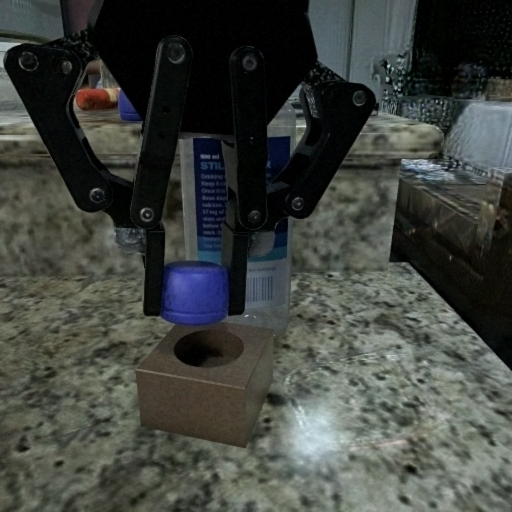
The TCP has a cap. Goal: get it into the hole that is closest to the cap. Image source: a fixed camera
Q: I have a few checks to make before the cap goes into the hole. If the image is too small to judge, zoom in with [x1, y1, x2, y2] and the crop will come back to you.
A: [60, 210, 270, 420]
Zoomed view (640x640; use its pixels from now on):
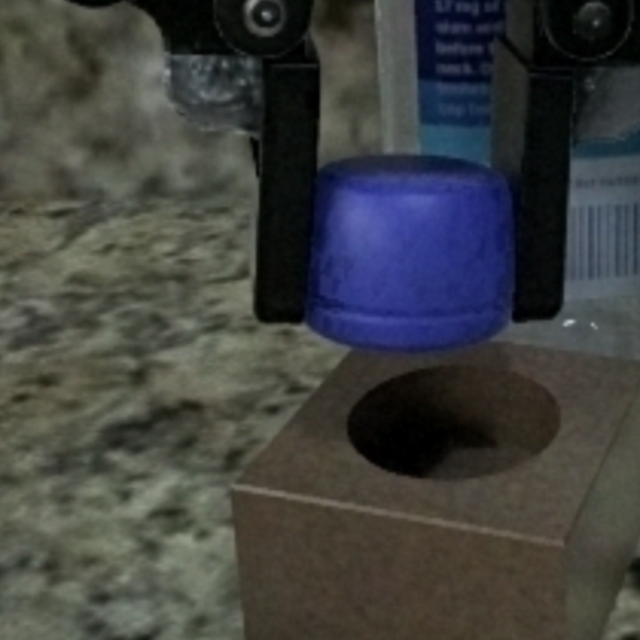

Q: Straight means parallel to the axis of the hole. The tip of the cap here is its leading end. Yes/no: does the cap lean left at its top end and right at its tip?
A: no

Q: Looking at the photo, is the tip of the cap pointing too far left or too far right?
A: It's pointing too far left.

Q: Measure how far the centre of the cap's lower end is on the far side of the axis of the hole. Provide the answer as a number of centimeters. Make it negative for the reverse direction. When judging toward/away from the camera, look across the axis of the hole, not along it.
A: -0.34

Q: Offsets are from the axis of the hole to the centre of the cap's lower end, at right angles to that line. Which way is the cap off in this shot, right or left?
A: It's off to the left.

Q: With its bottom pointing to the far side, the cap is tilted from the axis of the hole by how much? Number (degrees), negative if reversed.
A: -10

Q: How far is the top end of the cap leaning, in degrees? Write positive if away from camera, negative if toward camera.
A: +10°

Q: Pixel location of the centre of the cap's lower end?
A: (405, 324)

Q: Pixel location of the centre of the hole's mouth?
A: (454, 418)

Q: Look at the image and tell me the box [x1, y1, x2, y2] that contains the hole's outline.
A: [347, 364, 561, 480]

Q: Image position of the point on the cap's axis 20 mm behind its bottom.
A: (412, 188)

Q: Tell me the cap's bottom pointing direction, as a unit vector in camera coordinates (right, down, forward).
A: [-0.07, 0.98, 0.19]

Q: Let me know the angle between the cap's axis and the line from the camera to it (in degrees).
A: 72°

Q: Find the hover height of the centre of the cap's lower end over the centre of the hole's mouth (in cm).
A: 1.84 cm

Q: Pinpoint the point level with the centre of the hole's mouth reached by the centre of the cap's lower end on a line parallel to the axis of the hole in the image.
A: (411, 433)
